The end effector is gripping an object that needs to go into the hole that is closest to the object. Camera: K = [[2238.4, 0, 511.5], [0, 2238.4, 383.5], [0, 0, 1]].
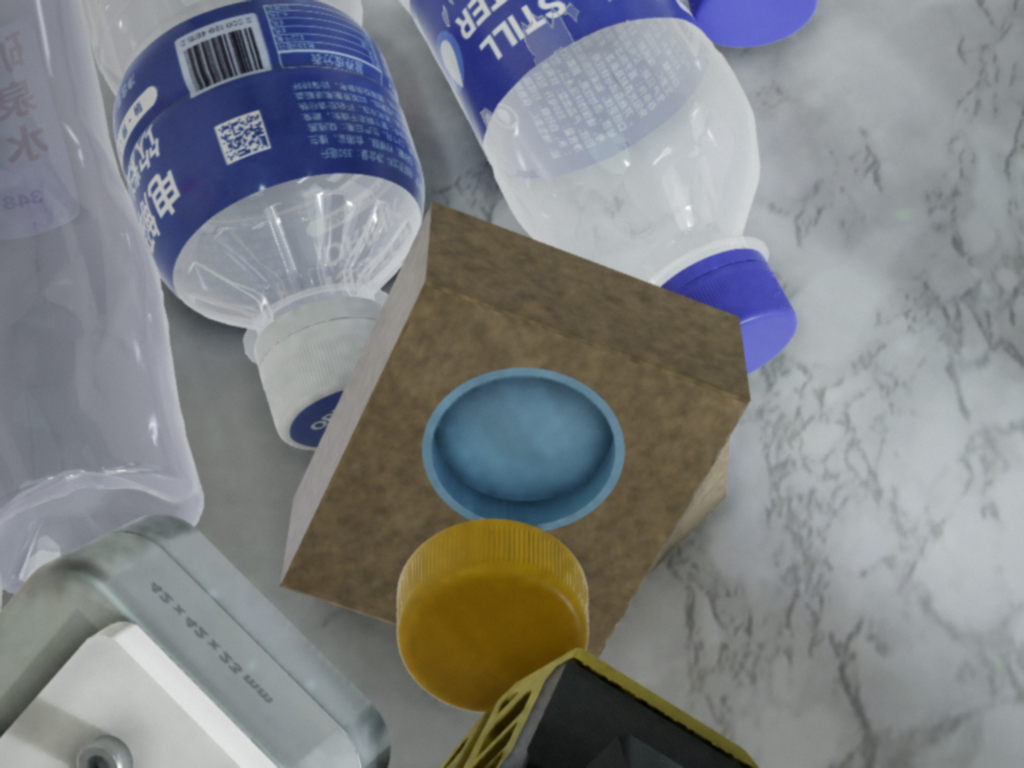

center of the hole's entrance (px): [523, 452]
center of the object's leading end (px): [492, 596]
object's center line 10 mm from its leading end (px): [492, 635]
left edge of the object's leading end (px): [396, 596]
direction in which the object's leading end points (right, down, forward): [-0.01, -0.51, 0.86]
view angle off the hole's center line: 36°
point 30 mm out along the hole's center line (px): [521, 557]
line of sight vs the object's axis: 36°
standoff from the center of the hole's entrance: 47.6 mm
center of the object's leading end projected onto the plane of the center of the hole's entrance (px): [497, 424]
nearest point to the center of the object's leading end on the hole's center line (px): [521, 625]
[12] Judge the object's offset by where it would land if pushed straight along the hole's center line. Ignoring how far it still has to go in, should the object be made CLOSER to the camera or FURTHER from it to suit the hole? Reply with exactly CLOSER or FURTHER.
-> FURTHER
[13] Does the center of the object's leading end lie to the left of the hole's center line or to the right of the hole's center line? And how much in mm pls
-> 4.6 mm left
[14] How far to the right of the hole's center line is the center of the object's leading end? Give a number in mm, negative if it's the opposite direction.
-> -4.6
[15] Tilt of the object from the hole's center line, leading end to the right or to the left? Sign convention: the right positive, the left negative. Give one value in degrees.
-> -1
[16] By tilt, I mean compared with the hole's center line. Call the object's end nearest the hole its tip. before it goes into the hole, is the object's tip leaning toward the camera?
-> no
